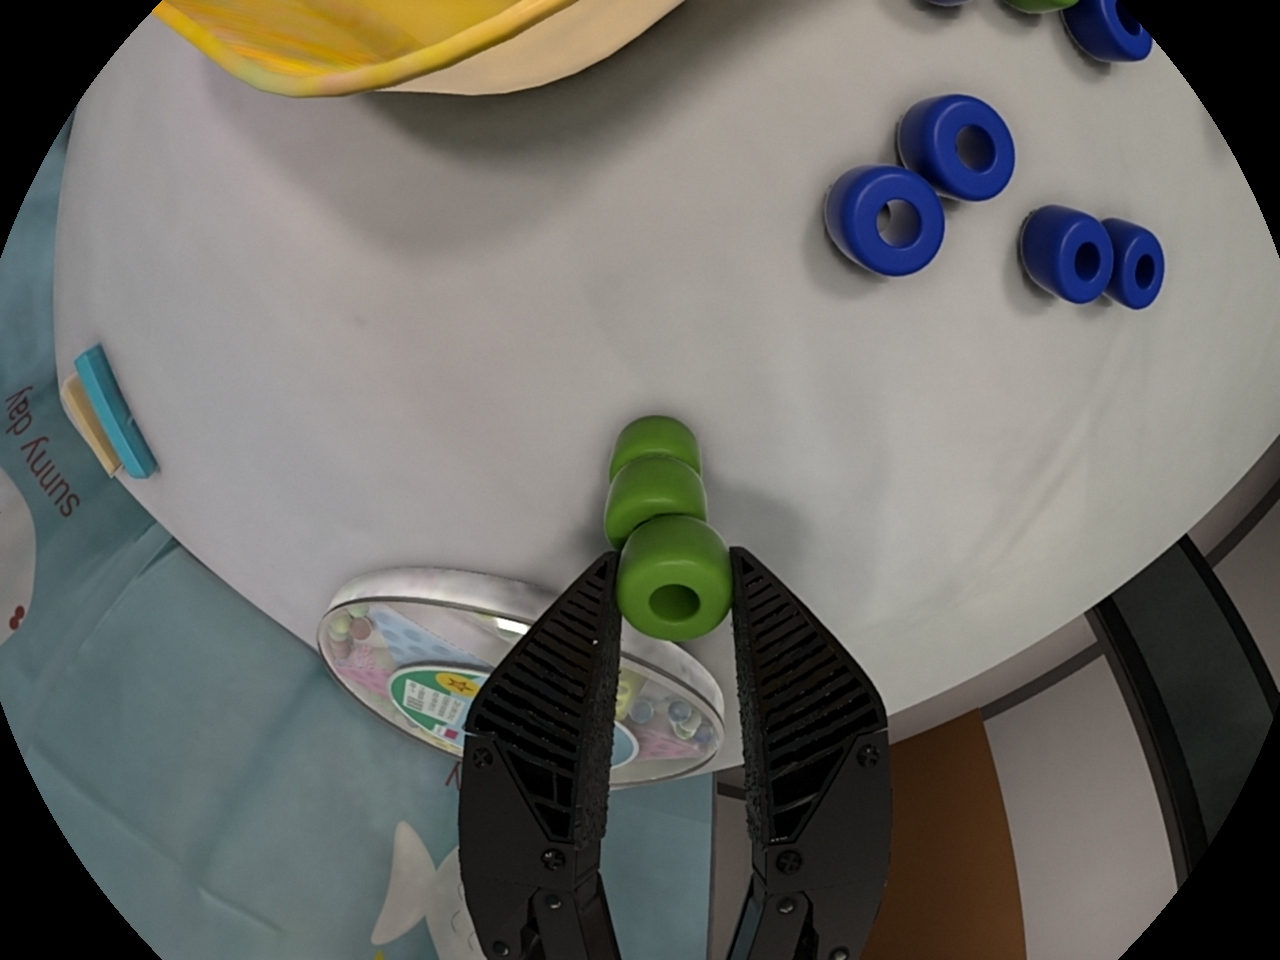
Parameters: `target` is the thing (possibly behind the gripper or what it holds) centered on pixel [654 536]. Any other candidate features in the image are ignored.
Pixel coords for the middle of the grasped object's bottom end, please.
[675, 556]
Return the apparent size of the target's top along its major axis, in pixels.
98
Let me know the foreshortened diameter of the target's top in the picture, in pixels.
69
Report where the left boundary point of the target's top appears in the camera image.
[605, 533]
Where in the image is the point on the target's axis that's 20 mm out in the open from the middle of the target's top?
[649, 597]
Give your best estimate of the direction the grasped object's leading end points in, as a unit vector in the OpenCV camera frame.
[0.08, -0.44, 0.89]
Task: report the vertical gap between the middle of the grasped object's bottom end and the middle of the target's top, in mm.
3.6
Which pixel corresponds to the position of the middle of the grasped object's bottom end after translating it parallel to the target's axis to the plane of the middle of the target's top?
[675, 546]
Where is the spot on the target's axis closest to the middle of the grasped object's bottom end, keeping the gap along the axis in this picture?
[653, 546]
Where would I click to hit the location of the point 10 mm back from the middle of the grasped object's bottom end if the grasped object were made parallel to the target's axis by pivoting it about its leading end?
[674, 585]
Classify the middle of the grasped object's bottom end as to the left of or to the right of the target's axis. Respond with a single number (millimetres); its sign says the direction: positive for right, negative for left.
+5.7
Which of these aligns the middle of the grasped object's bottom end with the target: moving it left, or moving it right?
left
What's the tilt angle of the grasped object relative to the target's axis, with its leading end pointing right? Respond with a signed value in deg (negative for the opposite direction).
0
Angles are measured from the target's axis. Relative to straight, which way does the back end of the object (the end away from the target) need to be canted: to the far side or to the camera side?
Far side
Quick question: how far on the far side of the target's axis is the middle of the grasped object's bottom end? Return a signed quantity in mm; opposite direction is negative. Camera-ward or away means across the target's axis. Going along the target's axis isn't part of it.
+3.2
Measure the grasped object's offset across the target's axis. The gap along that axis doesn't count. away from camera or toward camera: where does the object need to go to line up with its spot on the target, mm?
toward camera, 3.2 mm
